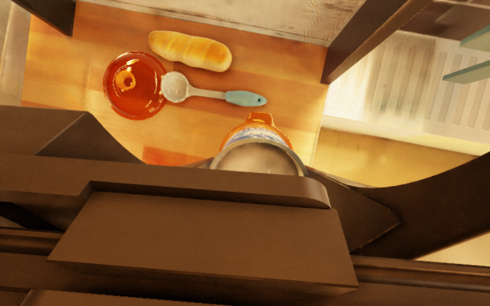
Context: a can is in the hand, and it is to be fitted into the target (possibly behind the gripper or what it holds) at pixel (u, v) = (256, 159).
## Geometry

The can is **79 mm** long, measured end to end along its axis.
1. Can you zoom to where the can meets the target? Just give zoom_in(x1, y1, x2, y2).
zoom_in(170, 50, 330, 210)
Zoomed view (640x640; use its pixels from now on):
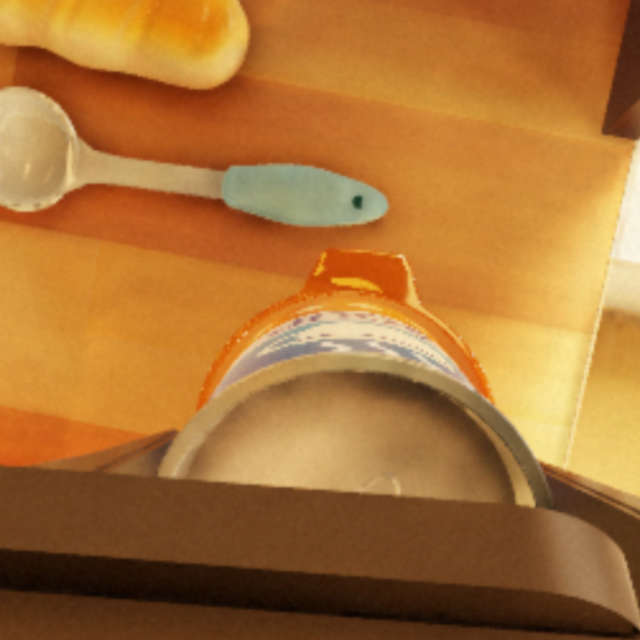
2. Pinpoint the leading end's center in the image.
(341, 422)
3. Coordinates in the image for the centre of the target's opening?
(344, 439)
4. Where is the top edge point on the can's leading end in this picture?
(342, 299)
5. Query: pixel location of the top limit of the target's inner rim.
(345, 292)
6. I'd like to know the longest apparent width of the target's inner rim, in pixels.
291 px
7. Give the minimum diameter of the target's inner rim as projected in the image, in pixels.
286 px
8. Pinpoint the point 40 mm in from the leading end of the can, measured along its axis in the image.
(343, 474)
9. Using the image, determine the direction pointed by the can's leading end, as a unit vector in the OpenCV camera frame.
[0.04, -0.27, 0.96]
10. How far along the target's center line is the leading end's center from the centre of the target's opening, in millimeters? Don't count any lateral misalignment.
Can't tell exactly when looking along the axis: roughly 5 to 27 mm. A side view would help.
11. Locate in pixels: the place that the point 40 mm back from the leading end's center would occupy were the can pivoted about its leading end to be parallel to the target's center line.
(346, 437)
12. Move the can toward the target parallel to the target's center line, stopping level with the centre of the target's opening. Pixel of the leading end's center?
(341, 420)
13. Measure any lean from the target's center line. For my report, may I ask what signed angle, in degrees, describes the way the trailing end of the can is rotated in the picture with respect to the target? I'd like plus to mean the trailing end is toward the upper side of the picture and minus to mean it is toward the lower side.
-11.7°
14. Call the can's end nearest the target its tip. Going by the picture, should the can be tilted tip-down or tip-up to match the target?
tip-down
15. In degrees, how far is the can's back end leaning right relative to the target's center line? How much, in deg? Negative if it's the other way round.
-0.6
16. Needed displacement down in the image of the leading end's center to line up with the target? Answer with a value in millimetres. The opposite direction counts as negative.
5.4
